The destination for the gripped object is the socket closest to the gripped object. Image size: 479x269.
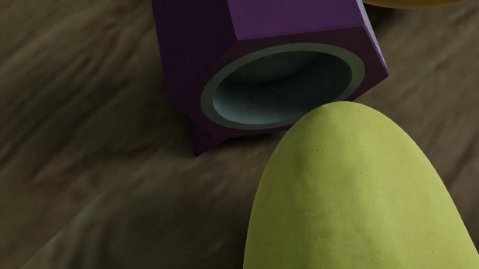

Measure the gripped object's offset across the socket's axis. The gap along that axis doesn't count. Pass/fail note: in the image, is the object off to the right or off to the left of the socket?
Off to the right
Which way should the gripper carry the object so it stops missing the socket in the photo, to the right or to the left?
It should carry it to the left.
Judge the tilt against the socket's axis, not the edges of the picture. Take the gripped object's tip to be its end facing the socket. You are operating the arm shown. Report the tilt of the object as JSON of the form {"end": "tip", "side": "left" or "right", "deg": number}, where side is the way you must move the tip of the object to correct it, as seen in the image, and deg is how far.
{"end": "tip", "side": "left", "deg": 12}
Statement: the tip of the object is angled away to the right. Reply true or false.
true
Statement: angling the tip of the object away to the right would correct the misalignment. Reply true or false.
false
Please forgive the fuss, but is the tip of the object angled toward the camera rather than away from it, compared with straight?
Yes
